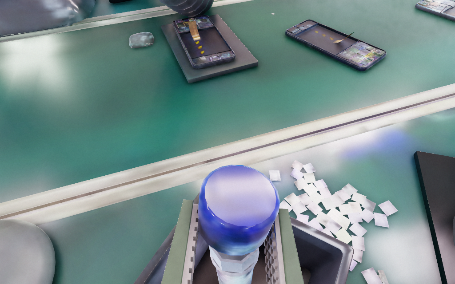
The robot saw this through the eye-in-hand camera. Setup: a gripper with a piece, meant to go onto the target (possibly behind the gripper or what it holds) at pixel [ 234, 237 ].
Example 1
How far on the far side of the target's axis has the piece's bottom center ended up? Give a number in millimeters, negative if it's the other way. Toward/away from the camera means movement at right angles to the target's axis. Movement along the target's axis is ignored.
-1.9
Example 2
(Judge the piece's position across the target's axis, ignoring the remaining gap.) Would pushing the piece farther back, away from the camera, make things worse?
No
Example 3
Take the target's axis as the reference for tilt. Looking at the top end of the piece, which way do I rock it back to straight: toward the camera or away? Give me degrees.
Toward the camera, 5°
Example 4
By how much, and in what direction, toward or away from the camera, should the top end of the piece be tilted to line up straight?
5° toward the camera
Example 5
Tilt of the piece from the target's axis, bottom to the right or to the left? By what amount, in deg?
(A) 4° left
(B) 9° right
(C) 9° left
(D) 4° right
C
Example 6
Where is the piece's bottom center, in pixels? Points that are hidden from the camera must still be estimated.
[233, 219]
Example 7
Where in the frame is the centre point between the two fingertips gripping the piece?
[233, 222]
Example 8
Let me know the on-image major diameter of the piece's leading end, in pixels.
72 px
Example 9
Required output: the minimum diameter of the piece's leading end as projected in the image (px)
64 px
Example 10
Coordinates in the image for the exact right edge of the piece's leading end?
[268, 221]
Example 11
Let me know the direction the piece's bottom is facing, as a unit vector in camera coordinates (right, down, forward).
[-0.13, 0.71, 0.69]
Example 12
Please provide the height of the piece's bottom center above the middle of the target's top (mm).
26.8 mm
